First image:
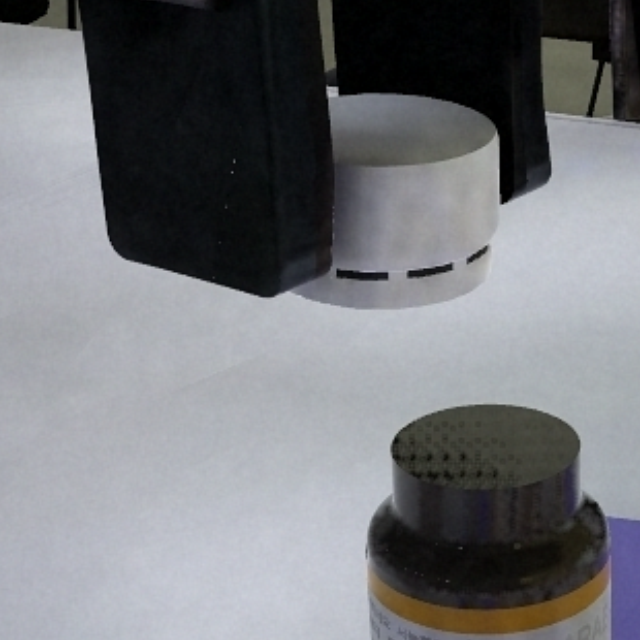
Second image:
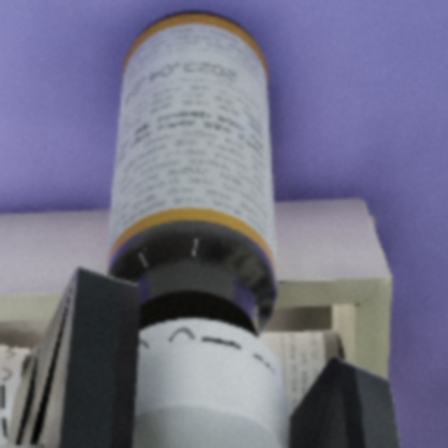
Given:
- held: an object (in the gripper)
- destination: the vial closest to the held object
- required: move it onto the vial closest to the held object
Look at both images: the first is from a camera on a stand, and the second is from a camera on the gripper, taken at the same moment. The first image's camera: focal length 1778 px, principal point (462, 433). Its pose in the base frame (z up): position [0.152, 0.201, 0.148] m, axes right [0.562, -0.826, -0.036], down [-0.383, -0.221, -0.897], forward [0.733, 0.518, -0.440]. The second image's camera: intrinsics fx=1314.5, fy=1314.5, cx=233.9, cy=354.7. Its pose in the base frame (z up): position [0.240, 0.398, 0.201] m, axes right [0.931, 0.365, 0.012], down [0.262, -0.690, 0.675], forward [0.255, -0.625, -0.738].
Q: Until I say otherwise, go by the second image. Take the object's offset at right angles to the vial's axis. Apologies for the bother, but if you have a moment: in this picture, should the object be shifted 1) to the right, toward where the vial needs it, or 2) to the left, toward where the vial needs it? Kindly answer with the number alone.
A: 2
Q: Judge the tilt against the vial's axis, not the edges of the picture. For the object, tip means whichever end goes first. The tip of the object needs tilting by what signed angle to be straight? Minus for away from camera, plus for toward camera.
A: -3°
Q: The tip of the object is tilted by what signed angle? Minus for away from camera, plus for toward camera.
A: +3°
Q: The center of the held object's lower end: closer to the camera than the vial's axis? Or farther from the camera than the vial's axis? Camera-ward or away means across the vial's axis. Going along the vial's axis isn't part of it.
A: Closer
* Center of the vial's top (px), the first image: (485, 444)
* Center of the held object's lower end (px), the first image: (380, 266)
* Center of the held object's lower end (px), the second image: (194, 380)
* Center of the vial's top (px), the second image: (189, 343)
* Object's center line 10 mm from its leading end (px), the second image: (192, 445)
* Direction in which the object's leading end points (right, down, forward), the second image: [0.00, -0.72, 0.70]
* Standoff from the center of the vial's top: 17.3 mm
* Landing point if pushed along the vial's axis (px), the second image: (196, 287)
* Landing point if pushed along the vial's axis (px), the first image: (390, 433)
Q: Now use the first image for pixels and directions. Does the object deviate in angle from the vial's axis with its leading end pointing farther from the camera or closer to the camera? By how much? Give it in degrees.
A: 1° farther
